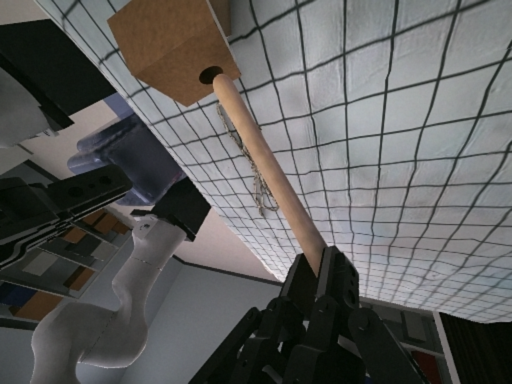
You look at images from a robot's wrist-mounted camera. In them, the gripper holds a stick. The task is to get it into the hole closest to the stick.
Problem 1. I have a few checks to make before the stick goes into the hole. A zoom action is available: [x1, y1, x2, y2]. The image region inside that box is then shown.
[120, 0, 310, 190]
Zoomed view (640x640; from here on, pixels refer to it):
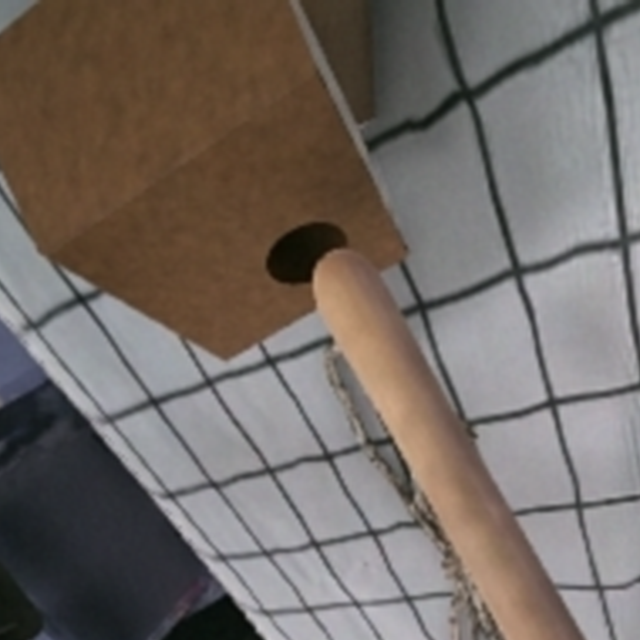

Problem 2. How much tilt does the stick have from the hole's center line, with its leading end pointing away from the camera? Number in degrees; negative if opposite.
11

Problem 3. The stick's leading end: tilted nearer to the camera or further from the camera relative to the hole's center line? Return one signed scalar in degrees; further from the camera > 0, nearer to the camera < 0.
11

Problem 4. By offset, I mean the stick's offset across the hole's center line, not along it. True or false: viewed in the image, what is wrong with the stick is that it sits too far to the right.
True

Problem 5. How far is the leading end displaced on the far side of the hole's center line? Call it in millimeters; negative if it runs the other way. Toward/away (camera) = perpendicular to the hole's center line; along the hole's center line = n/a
-14.2

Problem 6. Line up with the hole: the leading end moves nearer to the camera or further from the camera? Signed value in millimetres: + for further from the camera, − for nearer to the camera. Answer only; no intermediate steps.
14.2

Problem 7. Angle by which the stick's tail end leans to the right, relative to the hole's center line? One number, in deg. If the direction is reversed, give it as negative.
6

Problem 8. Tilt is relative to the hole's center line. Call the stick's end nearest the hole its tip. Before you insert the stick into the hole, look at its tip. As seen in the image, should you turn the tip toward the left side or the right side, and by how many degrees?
The right side, 6 degrees

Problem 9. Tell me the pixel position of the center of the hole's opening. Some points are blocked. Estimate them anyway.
(307, 255)

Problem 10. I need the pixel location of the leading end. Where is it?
(336, 270)

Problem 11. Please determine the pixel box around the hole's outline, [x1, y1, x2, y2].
[266, 222, 347, 284]

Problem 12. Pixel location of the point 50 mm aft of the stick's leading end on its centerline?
(432, 439)

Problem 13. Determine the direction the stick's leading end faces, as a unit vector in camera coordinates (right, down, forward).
[-0.47, -0.87, 0.12]

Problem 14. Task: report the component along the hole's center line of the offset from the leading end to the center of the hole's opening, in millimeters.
14.8 mm

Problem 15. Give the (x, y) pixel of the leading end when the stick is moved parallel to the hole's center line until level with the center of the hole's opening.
(312, 212)
